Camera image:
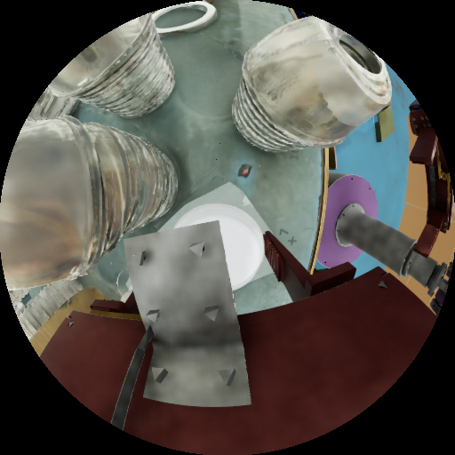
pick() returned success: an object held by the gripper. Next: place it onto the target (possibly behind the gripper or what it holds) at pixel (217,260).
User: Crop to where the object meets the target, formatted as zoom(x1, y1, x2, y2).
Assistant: zoom(150, 120, 330, 300)
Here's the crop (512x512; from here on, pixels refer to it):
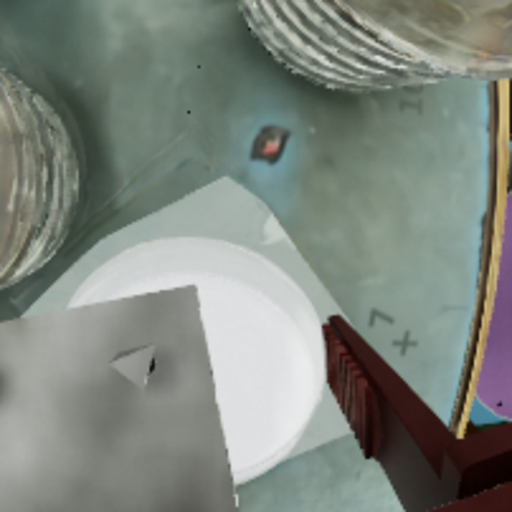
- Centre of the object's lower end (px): (190, 373)
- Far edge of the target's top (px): (187, 493)
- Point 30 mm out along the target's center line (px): (189, 454)
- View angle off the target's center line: 31 deg
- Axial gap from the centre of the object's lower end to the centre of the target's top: 7 mm
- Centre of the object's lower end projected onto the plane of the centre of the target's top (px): (191, 363)

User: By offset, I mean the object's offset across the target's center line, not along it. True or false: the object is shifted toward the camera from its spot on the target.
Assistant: True

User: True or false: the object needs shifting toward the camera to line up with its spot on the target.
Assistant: False

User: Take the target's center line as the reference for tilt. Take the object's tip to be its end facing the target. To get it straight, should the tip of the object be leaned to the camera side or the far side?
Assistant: Lean it 2° to the far side.
